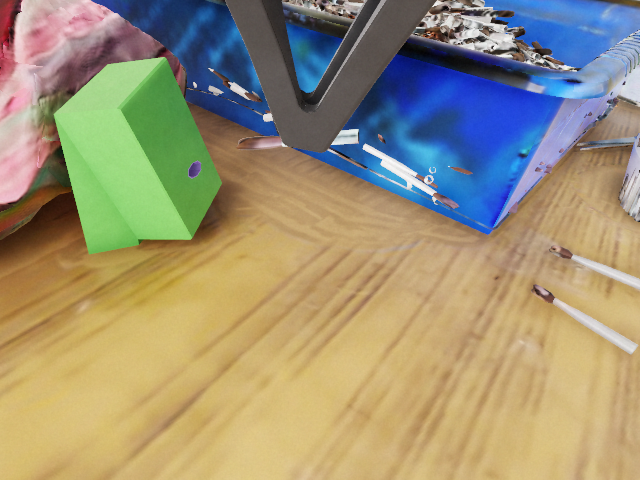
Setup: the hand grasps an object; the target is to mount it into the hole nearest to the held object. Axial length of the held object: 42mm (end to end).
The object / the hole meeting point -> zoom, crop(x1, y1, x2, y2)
crop(170, 70, 310, 210)
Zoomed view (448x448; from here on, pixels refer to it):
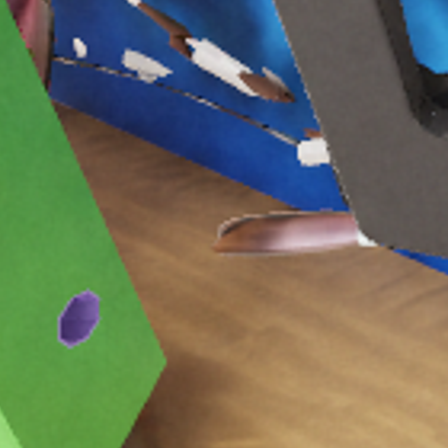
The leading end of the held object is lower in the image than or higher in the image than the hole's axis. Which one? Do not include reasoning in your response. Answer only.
Higher
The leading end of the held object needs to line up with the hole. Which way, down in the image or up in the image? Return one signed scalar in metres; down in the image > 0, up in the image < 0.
+0.008
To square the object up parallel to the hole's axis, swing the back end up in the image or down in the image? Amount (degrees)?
0°
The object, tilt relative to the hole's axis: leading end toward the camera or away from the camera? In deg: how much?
5° toward
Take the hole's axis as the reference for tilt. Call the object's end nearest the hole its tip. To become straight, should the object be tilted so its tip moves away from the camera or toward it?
It should be tilted so its tip moves away from the camera.
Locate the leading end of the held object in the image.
(212, 237)
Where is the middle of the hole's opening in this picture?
(79, 318)
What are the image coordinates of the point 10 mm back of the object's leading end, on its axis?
(302, 231)
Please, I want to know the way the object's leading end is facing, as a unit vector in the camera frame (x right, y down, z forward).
[-0.98, 0.02, 0.20]
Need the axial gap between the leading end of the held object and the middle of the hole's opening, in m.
0.017
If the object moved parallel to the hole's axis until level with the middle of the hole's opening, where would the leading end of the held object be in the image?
(74, 245)
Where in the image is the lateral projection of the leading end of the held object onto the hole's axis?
(217, 312)
